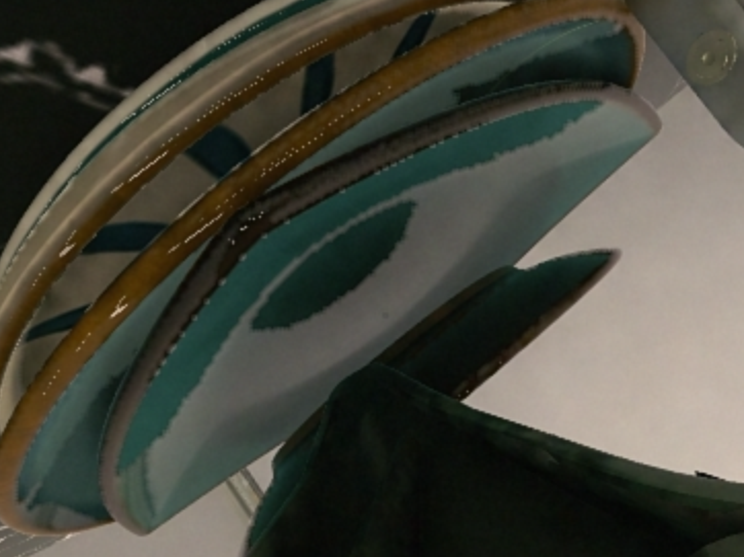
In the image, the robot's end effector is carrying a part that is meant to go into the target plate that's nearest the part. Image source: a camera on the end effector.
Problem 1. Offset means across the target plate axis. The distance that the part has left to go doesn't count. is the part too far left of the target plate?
yes
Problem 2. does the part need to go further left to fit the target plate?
no
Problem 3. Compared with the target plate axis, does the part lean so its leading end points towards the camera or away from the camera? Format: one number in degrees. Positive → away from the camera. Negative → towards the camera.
-1
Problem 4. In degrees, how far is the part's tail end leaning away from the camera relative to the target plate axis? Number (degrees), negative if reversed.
1
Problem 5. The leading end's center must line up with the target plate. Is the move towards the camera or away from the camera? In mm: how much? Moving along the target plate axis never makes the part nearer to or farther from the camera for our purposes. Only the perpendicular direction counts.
Unclear from this view: somewhere between 15.0 mm towards and 0.0 mm. A closer look or another angle would help.
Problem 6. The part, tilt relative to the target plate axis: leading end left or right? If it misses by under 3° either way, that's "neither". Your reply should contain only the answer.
Left
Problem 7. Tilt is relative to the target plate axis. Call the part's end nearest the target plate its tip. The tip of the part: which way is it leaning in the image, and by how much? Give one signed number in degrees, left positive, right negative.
5°
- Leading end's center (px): (394,367)
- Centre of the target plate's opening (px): (402,307)
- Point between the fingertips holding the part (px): (414,391)
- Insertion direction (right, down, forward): [-0.58, -0.82, 0.06]
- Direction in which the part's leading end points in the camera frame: [-0.64, -0.77, 0.04]
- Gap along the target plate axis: 14.9 mm
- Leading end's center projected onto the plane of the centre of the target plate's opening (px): (370,334)
